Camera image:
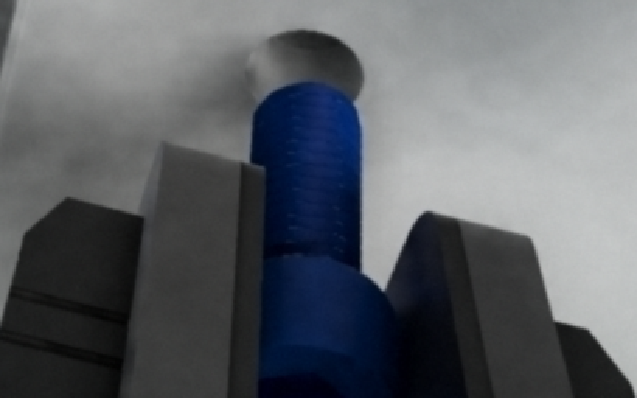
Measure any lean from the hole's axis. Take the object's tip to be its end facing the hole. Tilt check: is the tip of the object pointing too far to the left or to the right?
left

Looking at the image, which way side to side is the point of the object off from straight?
Left

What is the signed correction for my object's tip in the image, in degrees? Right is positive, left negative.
2°
